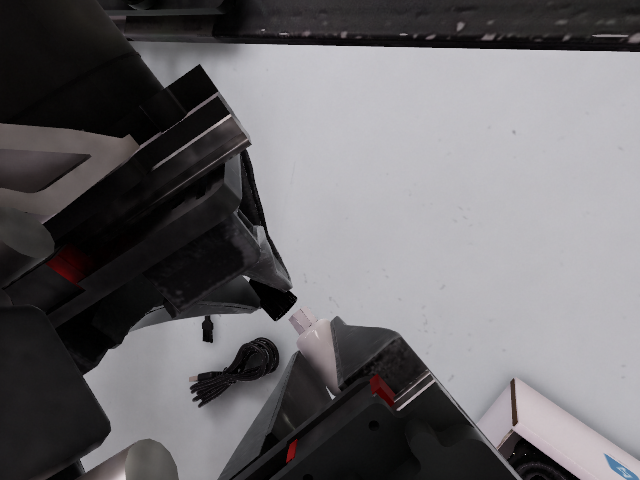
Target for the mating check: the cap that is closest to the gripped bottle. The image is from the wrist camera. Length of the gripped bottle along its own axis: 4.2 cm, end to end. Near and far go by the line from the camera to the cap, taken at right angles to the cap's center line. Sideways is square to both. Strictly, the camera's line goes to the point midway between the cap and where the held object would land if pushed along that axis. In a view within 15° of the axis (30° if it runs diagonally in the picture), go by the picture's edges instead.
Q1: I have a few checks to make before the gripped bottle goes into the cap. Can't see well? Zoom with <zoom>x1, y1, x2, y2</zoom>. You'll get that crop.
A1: <zoom>260, 270, 360, 370</zoom>
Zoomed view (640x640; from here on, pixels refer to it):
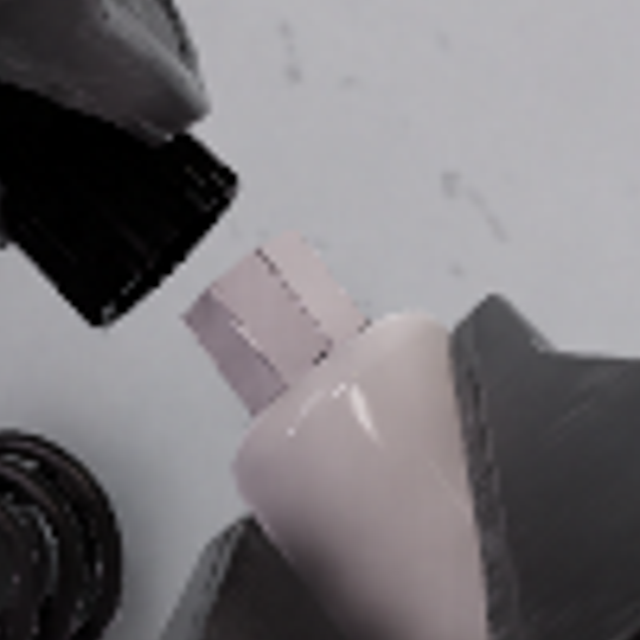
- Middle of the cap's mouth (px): [171, 256]
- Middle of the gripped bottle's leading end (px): [241, 277]
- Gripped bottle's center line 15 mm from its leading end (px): [361, 432]
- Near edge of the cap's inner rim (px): [162, 249]
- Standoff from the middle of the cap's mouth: 5 mm
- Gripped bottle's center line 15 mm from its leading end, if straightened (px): [381, 415]
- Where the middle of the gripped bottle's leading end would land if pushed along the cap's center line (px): [195, 231]
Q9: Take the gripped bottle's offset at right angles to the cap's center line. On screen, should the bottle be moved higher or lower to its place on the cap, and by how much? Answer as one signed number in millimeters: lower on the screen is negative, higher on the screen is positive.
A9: -3 mm
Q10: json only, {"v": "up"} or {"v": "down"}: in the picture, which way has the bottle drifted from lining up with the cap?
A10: {"v": "up"}
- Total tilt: 9 deg
